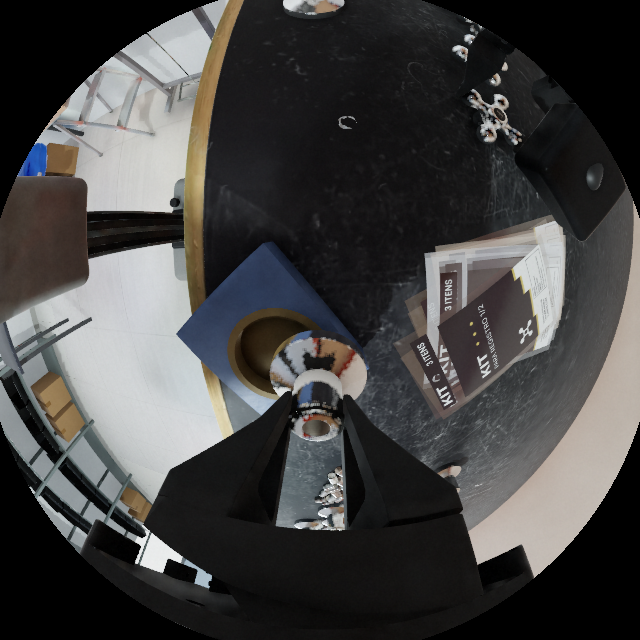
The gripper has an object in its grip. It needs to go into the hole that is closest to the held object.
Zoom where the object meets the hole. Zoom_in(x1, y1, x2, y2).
zoom_in(210, 240, 510, 540)
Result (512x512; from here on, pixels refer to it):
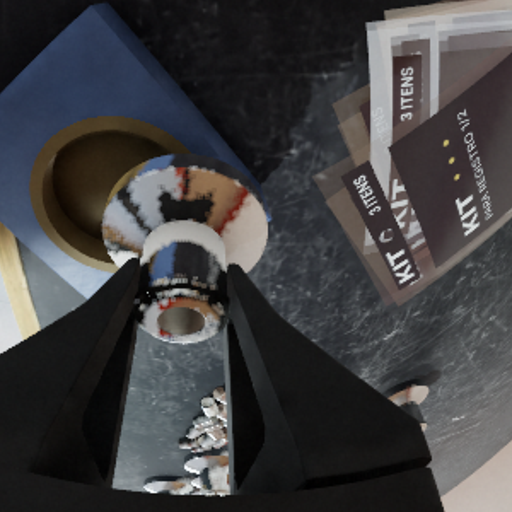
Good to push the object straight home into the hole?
No. Tilt the object's tail end 5 degrees to the near side, pivoting on its leading end. Move the object 26 mm left and 7 mm to the far side. Then guide it straight in.
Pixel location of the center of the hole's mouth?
(116, 204)
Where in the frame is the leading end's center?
(185, 224)
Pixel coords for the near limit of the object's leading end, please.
(200, 154)
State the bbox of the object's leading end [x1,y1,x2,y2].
[105, 153, 265, 279]
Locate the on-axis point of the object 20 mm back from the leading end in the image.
(183, 263)
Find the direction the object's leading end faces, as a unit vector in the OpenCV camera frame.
[0.02, -0.44, 0.90]
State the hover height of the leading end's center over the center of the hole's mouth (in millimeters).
18
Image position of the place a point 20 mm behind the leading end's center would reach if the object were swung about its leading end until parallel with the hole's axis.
(185, 259)
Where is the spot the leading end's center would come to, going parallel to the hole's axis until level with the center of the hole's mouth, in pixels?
(185, 198)
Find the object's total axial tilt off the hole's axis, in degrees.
5
